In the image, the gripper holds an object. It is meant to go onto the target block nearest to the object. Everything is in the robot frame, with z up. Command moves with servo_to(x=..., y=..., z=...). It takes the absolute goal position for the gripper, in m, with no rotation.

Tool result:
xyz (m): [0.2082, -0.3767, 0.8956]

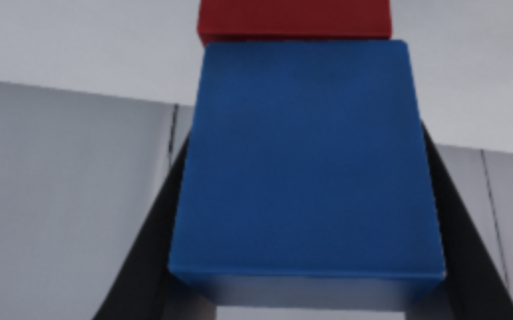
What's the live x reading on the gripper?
0.2082
